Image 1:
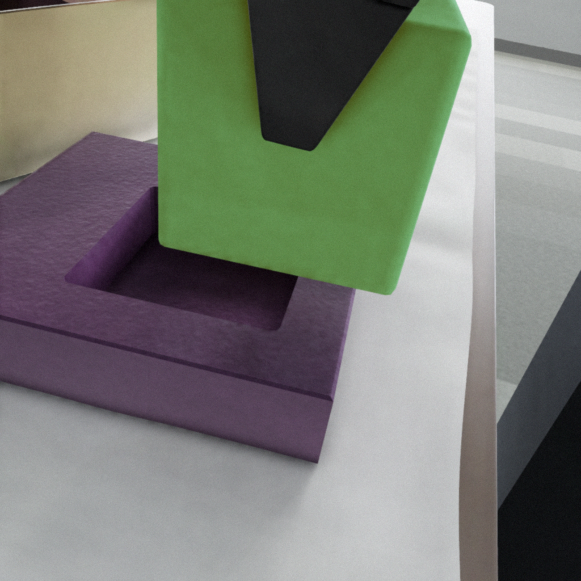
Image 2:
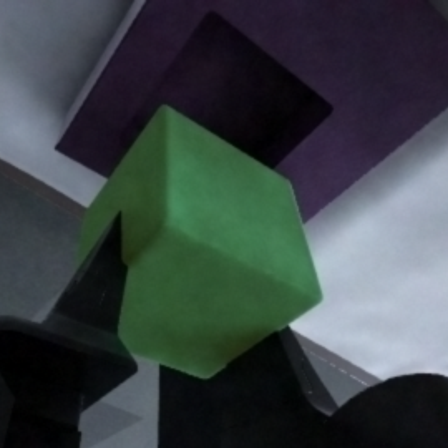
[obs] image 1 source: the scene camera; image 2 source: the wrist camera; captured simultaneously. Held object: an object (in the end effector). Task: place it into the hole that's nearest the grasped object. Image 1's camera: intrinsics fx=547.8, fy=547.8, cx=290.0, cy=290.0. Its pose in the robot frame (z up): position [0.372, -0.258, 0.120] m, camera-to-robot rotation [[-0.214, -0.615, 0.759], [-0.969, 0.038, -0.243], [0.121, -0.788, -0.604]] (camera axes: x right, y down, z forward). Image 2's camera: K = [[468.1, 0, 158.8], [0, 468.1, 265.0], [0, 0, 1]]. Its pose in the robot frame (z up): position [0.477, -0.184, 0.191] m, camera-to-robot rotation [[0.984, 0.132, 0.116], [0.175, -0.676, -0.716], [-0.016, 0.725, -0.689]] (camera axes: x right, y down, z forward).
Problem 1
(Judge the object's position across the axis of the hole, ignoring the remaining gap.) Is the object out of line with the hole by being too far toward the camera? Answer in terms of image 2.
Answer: No
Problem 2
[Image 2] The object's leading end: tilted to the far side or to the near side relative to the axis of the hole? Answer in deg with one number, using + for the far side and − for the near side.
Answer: -1
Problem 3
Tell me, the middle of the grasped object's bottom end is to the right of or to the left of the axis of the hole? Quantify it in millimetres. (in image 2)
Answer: left, 17 mm
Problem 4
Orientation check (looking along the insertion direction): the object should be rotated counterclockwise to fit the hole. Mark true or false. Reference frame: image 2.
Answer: False
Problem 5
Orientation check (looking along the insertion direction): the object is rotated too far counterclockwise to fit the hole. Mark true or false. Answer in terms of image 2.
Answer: True
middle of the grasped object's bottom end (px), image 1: (294, 217)
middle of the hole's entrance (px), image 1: (205, 247)
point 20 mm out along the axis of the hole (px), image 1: (207, 189)
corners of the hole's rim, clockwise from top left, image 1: (152, 185), (318, 221), (278, 332), (60, 280)
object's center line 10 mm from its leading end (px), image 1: (299, 186)
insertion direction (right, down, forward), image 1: [-0.12, 0.79, 0.60]
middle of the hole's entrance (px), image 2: (221, 126)
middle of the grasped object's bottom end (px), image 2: (183, 196)
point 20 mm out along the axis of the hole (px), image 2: (225, 154)
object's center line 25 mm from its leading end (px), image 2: (185, 240)
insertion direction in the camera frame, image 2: [0.02, -0.73, 0.69]
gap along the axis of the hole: 16 mm
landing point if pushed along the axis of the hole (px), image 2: (183, 172)
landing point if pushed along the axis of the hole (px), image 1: (287, 264)
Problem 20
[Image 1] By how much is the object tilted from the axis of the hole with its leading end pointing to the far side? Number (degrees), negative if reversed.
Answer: -1
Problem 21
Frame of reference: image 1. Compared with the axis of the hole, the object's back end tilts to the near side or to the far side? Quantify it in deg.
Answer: far side, 1°
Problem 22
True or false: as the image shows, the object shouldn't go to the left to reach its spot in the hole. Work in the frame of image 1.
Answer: False
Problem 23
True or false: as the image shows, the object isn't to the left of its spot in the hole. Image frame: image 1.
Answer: True
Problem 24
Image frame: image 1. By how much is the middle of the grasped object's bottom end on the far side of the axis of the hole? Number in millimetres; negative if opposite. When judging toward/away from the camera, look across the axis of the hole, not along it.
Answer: -5
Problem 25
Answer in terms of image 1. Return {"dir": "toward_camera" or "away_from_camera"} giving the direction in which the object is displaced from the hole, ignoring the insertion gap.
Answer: {"dir": "toward_camera"}
